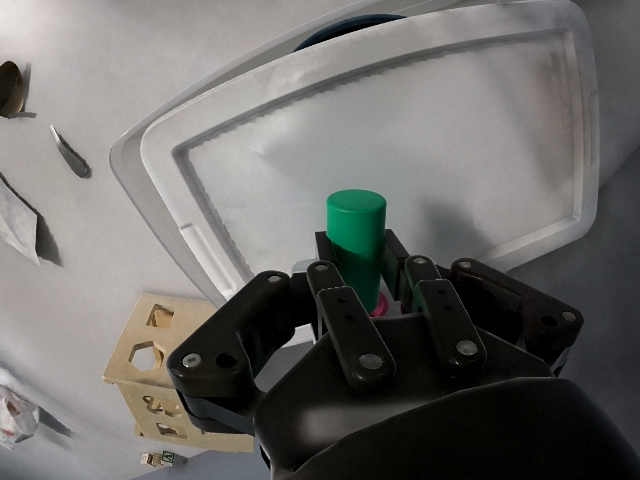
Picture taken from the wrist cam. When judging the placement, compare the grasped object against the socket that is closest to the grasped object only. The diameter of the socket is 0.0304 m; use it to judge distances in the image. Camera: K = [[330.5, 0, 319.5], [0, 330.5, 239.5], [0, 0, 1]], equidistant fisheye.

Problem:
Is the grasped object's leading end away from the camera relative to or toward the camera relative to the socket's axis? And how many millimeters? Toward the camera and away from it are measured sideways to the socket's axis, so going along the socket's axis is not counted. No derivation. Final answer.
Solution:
0.1 mm away

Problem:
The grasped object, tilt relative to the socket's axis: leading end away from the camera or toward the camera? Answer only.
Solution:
Toward

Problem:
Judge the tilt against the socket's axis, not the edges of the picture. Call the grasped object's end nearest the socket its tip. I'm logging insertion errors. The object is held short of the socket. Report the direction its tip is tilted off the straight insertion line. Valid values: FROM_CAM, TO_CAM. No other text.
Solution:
TO_CAM

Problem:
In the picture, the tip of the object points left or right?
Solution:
left

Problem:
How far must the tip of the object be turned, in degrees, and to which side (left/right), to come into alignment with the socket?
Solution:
4.5 degrees, right
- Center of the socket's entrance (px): (356, 304)
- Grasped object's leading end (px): (352, 301)
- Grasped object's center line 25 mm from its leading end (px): (354, 264)
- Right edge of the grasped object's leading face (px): (378, 301)
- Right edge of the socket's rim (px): (383, 303)
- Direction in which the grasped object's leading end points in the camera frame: [0.02, 0.88, 0.48]
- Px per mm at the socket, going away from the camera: 1.2
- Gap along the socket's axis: 2.8 mm
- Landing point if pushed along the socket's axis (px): (352, 304)
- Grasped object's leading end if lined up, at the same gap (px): (356, 301)
